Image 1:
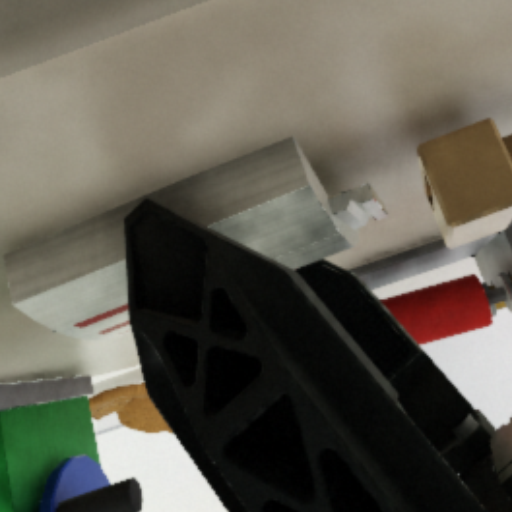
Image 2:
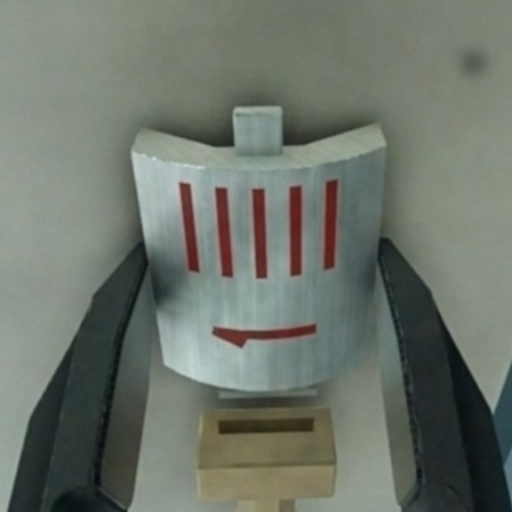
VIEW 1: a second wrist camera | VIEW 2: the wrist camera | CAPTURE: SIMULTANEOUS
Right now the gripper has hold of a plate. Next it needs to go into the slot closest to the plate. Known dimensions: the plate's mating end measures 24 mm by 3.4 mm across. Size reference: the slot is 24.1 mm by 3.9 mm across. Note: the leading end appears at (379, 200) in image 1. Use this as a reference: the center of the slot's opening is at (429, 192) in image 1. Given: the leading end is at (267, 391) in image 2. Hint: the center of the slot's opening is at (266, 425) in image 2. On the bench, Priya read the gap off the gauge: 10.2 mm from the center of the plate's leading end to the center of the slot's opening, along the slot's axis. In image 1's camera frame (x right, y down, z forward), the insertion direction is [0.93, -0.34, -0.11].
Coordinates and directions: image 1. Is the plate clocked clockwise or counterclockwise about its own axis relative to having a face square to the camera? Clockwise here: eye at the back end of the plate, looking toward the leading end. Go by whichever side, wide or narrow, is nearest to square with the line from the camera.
counterclockwise

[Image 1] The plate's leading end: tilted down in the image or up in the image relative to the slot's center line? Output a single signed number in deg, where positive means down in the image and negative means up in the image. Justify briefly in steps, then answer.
Leading end at (379, 200)
50 mm back along its center line: (169, 283)
If it were straight, that would be at (164, 278)
The difference has a component of 5.9 px down in the image
At about 4.53 px/mm, that's 5.9 / 4.53 = 1.3 mm
Its back end leans asin(1.3 / 50) = 1° that way, so its leading end points up in the image
=> -1

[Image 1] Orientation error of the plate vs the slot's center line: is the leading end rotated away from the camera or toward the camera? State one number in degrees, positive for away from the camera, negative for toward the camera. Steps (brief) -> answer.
If it were straight, the plate would be seen about 92° from end-on
It's seen about 93° from end-on
Its back end leans 93 - 92 = 1° away from the camera, so its leading end points toward the camera
=> -1

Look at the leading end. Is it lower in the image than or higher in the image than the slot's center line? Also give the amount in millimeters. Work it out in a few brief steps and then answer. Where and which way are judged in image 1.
Leading end at (379, 200), slot at (429, 192)
Gap along the axis ≈ 10.2 mm
Pushed straight in, it lands at (425, 184)
Its miss has a component of 9.3 px up in the image
Scale that way ≈ 4.81 px/mm
Offset = 9.3 / 4.81 = 1.9 mm
=> 1.9 mm higher

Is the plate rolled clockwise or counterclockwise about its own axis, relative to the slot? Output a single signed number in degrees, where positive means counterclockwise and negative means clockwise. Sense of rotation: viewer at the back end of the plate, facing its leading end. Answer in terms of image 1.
-1
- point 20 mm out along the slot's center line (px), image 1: (339, 225)
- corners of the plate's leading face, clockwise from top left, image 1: (368, 182), (383, 202), (388, 216), (374, 198)
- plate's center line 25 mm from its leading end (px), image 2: (265, 317)
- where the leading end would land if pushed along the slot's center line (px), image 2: (267, 419)

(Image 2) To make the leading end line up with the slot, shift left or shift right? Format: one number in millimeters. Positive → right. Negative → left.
-0.4

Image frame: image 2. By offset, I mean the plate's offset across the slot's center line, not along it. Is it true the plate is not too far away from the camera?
No

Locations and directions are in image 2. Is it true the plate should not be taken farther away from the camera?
Yes
